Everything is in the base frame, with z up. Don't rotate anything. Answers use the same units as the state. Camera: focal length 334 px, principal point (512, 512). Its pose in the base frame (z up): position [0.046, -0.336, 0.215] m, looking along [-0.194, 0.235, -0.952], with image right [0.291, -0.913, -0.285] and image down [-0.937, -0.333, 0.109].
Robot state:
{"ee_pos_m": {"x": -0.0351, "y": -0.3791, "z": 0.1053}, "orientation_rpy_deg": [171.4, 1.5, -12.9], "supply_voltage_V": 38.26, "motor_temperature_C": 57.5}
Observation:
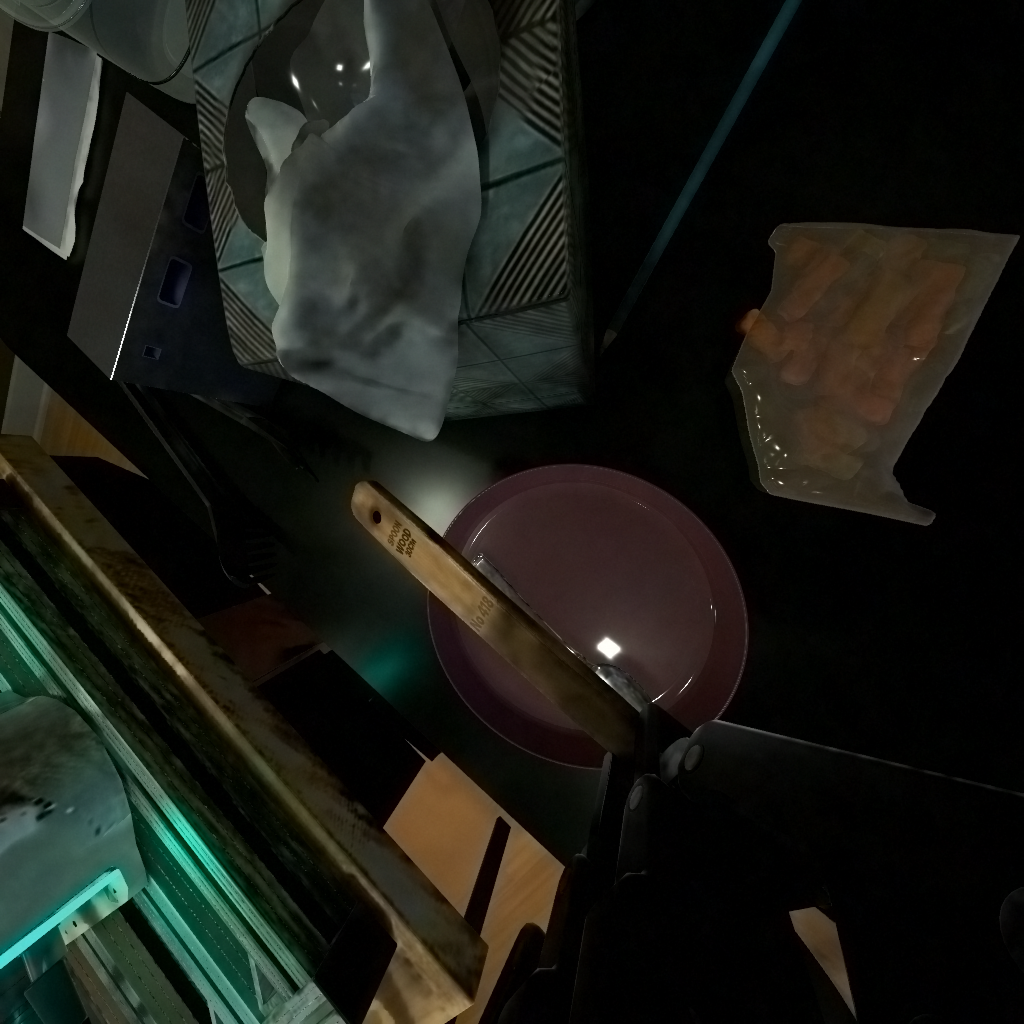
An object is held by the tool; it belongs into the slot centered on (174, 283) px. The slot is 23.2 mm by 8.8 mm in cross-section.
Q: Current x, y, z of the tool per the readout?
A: {"x": -0.0351, "y": -0.3791, "z": 0.1053}
